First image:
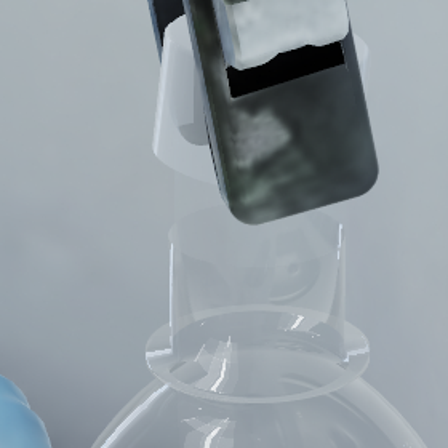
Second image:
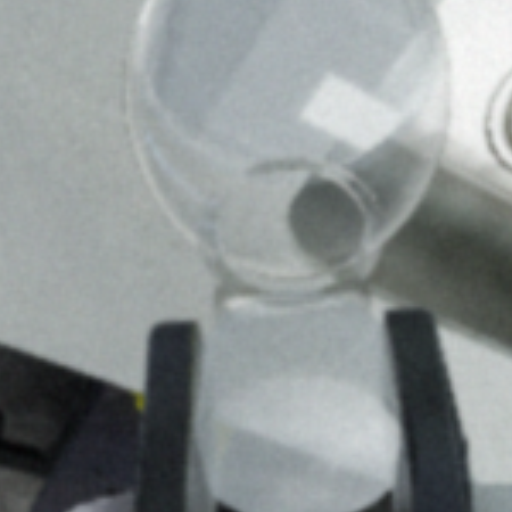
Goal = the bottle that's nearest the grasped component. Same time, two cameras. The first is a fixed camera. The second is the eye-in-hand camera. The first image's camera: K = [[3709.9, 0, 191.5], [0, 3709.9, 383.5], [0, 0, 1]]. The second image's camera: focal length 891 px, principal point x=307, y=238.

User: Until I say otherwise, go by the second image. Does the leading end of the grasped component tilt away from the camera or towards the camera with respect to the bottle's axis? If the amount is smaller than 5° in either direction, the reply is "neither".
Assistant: Away

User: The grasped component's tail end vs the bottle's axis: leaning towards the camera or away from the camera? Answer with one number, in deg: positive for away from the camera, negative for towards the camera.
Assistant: -7

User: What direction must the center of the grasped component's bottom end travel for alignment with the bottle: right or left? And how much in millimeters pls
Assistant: 0.5 mm left

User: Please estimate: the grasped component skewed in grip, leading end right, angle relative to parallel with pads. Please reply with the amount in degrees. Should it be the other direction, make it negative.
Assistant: 0

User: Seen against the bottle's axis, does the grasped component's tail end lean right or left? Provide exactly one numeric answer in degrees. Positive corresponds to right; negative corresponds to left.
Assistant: 0
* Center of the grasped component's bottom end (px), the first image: x=254, y=156
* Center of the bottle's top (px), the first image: x=257, y=344
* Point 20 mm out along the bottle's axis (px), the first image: x=256, y=218
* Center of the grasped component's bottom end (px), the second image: x=297, y=368
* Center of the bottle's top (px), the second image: x=291, y=241
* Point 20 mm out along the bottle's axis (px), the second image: x=293, y=321
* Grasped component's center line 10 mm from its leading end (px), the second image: x=299, y=415
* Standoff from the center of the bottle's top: 29.8 mm
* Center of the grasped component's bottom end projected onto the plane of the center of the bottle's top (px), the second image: x=294, y=242
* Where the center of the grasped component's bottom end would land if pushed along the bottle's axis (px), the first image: x=256, y=346
